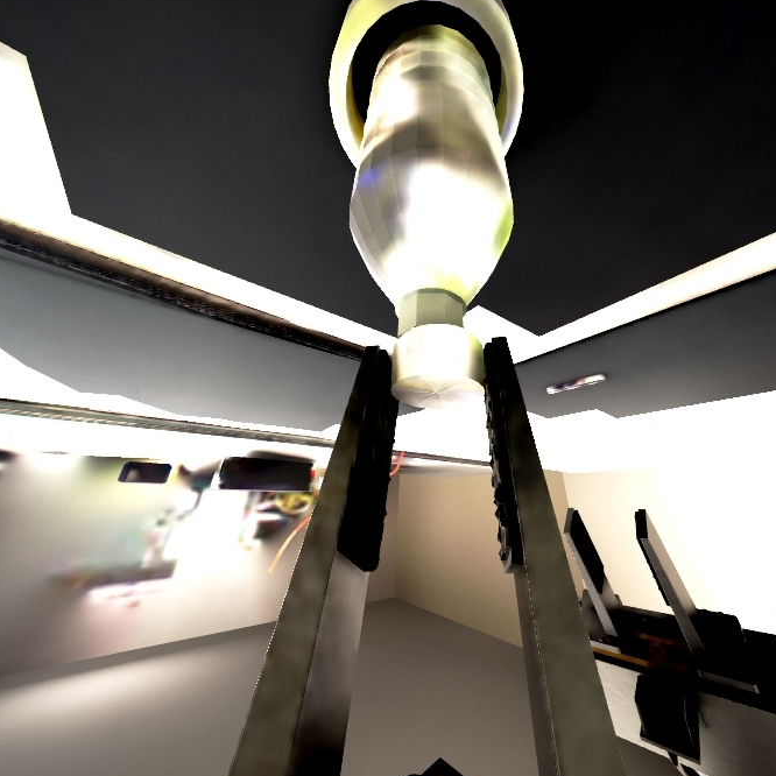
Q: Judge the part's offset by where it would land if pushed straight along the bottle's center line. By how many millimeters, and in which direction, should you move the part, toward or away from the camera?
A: 3 mm away from the camera

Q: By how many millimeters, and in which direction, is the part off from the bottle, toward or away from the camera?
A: 3 mm toward the camera

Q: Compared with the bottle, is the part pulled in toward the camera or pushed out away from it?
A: Pulled in

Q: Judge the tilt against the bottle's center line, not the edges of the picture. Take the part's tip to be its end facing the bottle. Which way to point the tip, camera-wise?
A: Toward the camera.

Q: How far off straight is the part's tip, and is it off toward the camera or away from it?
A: 3°, away from the camera

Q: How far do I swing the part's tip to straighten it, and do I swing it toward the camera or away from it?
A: 3°, toward the camera

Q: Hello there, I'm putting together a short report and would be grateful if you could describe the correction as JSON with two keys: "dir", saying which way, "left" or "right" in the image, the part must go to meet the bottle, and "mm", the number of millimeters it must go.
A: {"dir": "left", "mm": 2}
